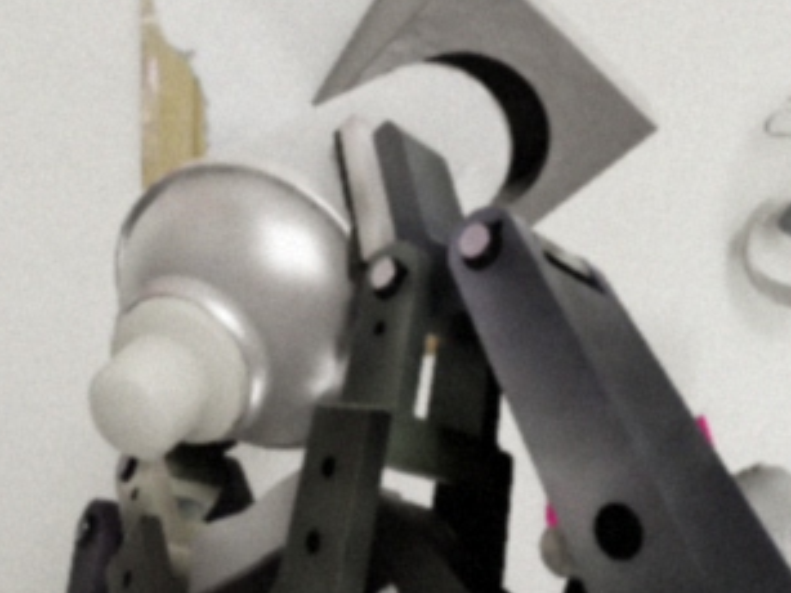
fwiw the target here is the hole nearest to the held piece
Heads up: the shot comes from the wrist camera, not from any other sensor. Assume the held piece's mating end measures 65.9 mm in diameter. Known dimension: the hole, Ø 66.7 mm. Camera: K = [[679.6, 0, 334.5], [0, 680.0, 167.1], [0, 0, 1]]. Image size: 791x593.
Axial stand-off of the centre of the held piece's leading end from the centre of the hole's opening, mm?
Hard to tell from this far: roughly 0 to 17 mm. A closer look would help.
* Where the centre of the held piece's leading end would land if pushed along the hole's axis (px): (428, 142)

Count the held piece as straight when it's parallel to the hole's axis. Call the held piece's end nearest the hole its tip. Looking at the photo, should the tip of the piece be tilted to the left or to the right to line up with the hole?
To the left.
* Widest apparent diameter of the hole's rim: 172 px
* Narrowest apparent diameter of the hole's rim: 161 px

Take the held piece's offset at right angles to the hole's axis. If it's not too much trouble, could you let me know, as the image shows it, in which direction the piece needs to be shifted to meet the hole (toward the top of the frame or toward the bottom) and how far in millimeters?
Toward the top of the frame, 3.6 mm

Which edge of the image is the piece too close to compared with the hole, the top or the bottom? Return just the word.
bottom
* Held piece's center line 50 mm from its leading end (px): (386, 182)
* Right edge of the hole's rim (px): (549, 145)

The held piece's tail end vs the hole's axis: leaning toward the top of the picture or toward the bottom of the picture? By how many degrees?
Up, 4 deg
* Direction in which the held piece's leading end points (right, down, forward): [0.38, -0.27, 0.88]
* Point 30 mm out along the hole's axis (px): (447, 161)
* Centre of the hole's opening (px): (461, 136)
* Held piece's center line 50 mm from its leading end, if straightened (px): (394, 192)
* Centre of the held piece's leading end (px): (426, 145)
